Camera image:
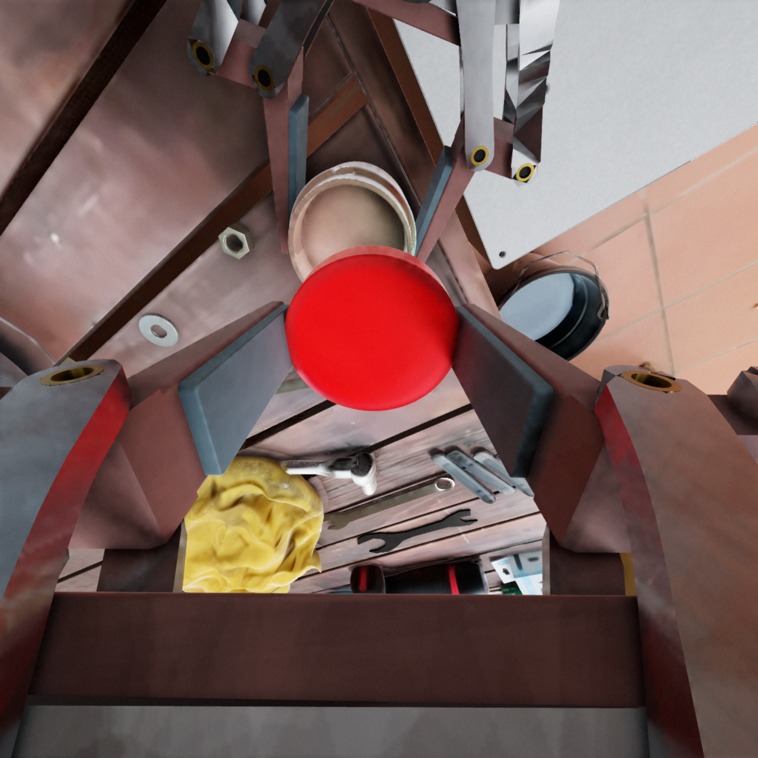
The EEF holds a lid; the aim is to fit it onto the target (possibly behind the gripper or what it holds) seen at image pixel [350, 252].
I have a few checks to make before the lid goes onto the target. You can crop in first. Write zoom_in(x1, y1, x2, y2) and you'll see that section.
zoom_in(160, 150, 490, 480)
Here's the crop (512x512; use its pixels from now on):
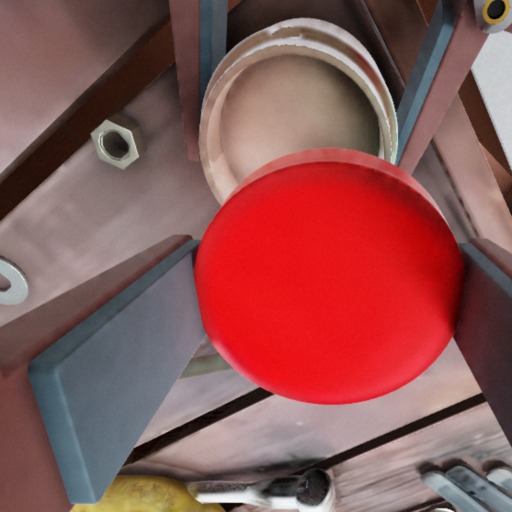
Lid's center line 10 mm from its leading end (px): [329, 299]
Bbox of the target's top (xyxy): [198, 44, 391, 247]
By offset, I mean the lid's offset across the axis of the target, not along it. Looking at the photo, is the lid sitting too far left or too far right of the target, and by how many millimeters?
Too far right, 12 mm
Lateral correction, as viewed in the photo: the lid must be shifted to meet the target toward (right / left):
Left
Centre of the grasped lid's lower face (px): [330, 278]
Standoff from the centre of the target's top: 35 mm
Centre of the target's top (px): [295, 159]
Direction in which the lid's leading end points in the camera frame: [0.01, -0.58, 0.82]
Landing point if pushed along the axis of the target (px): [332, 220]
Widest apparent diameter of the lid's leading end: 247 px
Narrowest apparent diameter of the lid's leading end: 226 px
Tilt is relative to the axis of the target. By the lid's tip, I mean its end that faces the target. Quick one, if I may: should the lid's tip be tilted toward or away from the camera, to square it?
Toward
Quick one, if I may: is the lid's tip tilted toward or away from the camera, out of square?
Away
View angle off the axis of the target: 16°
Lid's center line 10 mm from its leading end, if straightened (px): [330, 301]
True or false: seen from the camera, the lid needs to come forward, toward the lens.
True
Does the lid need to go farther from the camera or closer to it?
Closer to the camera, by 15 mm.
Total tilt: 3°
